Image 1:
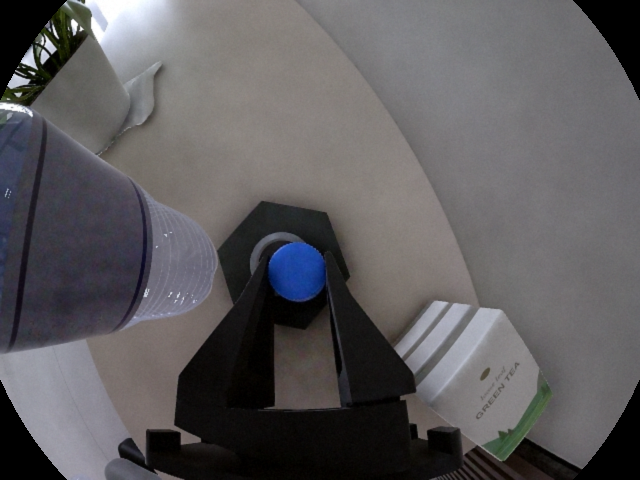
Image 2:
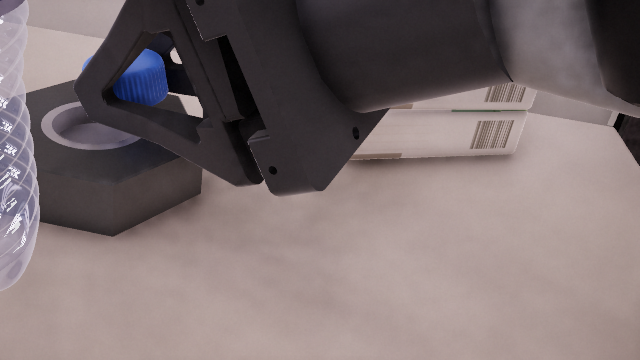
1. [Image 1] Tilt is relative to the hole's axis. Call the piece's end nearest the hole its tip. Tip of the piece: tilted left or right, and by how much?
Right by 4°
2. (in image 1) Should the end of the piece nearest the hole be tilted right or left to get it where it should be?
left
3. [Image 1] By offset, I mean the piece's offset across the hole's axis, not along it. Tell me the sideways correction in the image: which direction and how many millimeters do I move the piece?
Left, 10.5 mm
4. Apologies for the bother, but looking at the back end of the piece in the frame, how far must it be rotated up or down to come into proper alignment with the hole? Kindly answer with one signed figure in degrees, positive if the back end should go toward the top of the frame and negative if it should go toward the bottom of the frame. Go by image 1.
-7°
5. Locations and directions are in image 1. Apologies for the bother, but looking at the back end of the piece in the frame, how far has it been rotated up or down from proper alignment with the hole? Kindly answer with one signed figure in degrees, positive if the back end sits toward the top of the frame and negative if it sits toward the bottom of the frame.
+7°
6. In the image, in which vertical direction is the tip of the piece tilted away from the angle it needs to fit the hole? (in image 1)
Down
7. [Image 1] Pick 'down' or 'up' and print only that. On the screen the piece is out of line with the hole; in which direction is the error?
down
